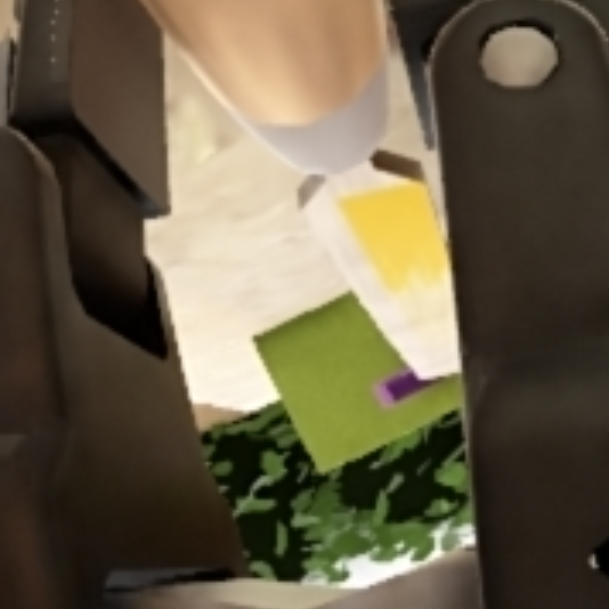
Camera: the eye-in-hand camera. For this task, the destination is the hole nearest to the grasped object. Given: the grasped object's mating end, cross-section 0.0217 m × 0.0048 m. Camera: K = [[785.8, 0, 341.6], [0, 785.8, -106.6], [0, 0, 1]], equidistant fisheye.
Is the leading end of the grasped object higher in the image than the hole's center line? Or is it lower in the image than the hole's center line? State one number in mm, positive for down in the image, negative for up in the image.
-3.7
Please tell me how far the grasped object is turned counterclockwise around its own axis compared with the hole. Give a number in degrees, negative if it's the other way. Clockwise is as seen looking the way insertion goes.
-16
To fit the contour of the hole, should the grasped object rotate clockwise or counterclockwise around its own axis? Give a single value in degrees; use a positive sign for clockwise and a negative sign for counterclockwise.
-16
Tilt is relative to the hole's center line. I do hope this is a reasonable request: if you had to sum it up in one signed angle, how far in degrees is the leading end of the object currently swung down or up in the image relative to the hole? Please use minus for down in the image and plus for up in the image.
-10°
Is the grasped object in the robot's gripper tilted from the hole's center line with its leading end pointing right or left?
right
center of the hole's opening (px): [414, 379]
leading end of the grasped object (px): [449, 367]
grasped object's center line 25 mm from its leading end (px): [442, 354]
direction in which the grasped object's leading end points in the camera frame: [0.21, 0.70, 0.68]
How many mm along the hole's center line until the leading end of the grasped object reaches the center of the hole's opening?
Hard to tell from nearly end-on: roughly 0 to 26 mm. A look from the side would settle it.
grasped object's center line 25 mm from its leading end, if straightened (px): [446, 367]
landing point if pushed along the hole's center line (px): [449, 367]
